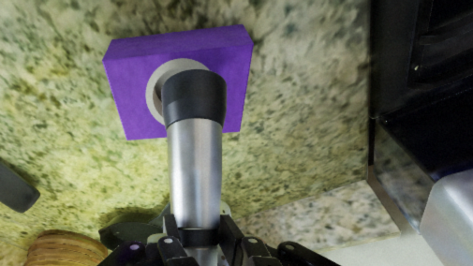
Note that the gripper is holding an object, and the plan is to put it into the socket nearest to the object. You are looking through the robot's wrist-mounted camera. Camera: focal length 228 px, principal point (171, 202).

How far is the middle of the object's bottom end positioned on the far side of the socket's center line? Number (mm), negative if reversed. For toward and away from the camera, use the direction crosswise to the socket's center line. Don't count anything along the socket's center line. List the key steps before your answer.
Leading end at (193, 89), socket at (181, 98)
Gap along the axis ≈ 29.5 mm
Pushed straight in, it lands at (192, 73)
Its miss has a component of 23.7 px nearer to the camera
Scale that way ≈ 1.1 px/mm
Offset = 23.7 / 1.1 = 21.5 mm
Final answer: -21.5
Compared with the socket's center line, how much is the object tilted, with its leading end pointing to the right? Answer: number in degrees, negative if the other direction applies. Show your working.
Leading end at (193, 89)
50 mm back along its center line: (194, 150)
If it were straight, that would be at (197, 127)
The difference has a component of 3.0 px to the left
At about 1.4 px/mm, that's 3.0 / 1.4 = 2.1 mm
Its rear end leans asin(2.1 / 50) = 2° that way, so its leading end points to the right
Final answer: 2
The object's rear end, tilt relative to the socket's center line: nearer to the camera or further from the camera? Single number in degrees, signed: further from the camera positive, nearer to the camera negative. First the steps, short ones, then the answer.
If it were straight, the object would be seen about 27° from end-on
It's seen about 58° from end-on
Its rear end leans 58 - 27 = 31° further from the camera, so its leading end points nearer to the camera
Final answer: 31
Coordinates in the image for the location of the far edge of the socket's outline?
(183, 123)
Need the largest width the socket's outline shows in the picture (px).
59 px
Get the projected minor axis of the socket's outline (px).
56 px
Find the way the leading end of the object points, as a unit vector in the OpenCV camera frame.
[0.00, -0.99, 0.10]
